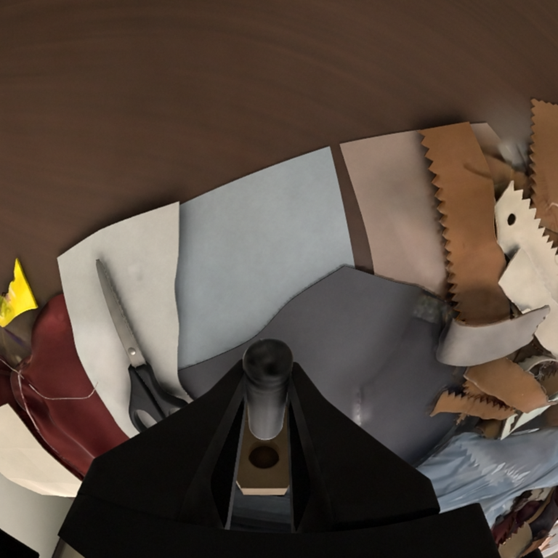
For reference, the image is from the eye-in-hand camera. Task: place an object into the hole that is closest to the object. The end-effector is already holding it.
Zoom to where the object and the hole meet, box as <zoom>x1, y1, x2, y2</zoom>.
<zoom>190, 360, 320, 490</zoom>
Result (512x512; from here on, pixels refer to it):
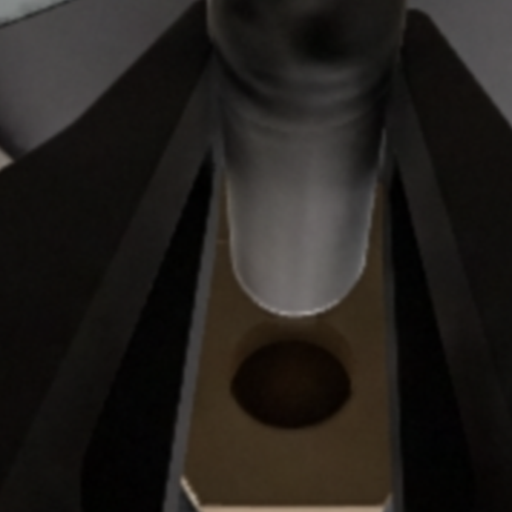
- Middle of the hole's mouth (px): [291, 370]
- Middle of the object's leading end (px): [296, 269]
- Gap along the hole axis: 31.5 mm
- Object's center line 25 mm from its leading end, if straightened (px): [300, 187]
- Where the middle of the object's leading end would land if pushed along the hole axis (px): [292, 341]
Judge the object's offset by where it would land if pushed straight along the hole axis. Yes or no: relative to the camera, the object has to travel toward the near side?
Yes
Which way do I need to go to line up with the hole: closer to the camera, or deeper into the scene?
Closer to the camera.
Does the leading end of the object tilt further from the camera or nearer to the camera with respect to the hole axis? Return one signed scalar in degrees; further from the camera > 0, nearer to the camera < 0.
-4
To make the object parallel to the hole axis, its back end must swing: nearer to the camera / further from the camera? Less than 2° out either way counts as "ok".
Nearer
